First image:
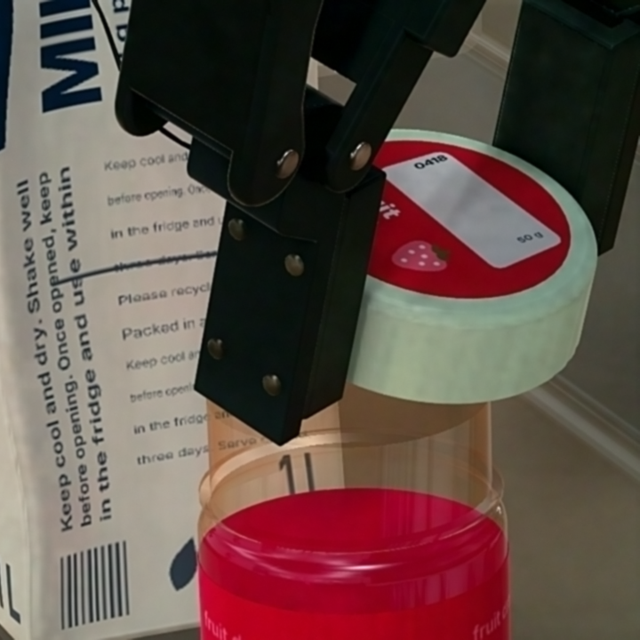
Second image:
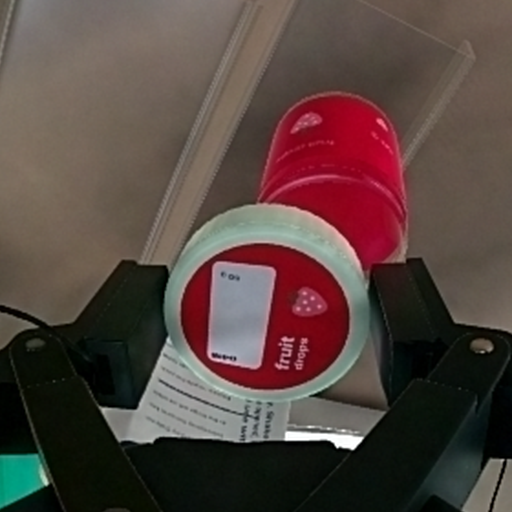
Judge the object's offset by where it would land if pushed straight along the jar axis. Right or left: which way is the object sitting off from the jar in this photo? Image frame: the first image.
right

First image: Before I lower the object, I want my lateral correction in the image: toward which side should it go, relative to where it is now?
The left.

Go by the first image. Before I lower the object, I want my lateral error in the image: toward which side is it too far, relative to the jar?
The right.

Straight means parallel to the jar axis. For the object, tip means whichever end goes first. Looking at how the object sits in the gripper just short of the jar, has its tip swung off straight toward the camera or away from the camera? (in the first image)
Its tip has swung 15° away from the camera.

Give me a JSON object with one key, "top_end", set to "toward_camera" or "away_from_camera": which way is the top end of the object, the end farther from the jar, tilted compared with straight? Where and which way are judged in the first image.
{"top_end": "toward_camera"}

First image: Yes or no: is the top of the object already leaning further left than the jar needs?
no

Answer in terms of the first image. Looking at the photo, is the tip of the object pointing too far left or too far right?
It's pointing too far left.

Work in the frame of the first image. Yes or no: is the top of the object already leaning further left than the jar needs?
no

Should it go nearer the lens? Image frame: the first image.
Yes
